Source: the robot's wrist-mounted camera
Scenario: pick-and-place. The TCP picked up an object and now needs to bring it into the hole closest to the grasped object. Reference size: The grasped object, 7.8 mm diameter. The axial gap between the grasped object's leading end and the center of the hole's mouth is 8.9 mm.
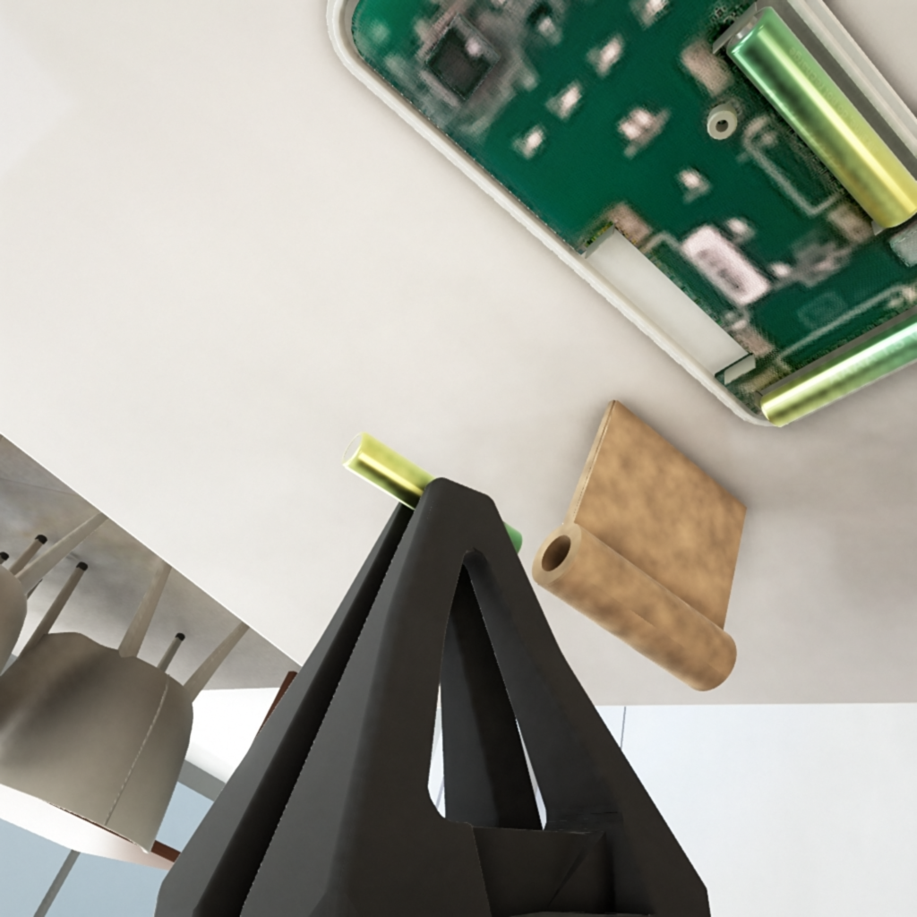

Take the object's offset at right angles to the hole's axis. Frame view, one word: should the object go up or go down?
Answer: up
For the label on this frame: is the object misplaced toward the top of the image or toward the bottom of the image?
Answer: Bottom
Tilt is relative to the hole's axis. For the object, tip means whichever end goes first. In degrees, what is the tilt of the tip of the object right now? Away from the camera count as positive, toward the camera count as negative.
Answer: +6°
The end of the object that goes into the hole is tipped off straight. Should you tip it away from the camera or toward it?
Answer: toward
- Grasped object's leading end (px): [513, 549]
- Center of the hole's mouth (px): [555, 553]
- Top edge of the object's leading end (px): [523, 534]
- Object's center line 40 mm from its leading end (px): [358, 451]
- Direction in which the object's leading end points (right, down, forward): [0.76, 0.51, 0.41]
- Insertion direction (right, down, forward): [0.77, 0.55, 0.31]
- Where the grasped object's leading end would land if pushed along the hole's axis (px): [544, 571]
